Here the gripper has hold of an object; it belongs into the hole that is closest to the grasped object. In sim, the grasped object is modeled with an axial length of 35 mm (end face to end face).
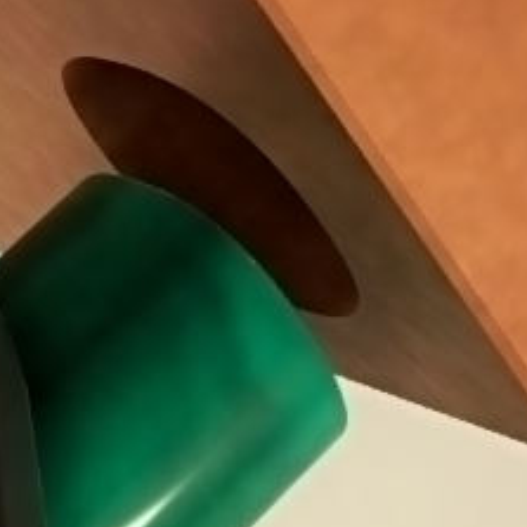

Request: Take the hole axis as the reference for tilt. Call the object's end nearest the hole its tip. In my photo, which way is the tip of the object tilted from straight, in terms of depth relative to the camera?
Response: Away from the camera

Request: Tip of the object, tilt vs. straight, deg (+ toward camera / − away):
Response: -2°

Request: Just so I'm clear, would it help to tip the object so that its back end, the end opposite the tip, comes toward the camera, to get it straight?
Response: No

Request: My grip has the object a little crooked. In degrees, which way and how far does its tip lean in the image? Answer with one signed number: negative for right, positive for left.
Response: -4°

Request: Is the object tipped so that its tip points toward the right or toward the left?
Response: Its tip points toward the right.

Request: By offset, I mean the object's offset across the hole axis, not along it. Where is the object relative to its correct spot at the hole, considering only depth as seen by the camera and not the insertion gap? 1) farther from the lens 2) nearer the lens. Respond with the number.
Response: 1

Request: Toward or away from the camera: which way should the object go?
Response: Toward the camera

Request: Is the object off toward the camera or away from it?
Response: away

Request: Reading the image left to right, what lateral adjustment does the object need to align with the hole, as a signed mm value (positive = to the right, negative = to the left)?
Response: -4 mm

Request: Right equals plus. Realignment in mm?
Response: -4 mm

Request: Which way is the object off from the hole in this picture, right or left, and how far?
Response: Right, 4 mm
